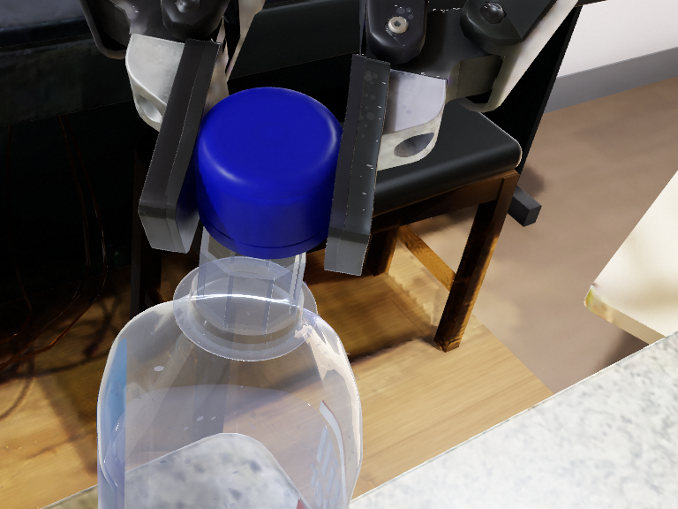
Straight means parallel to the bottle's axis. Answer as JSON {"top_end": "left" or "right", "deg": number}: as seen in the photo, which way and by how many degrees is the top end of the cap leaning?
{"top_end": "left", "deg": 4}

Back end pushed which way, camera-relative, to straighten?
Away from the camera.

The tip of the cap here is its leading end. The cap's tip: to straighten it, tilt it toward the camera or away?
Toward, by 13°.

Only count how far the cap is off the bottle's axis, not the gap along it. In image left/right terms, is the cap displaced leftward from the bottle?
No

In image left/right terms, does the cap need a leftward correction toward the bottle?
Yes
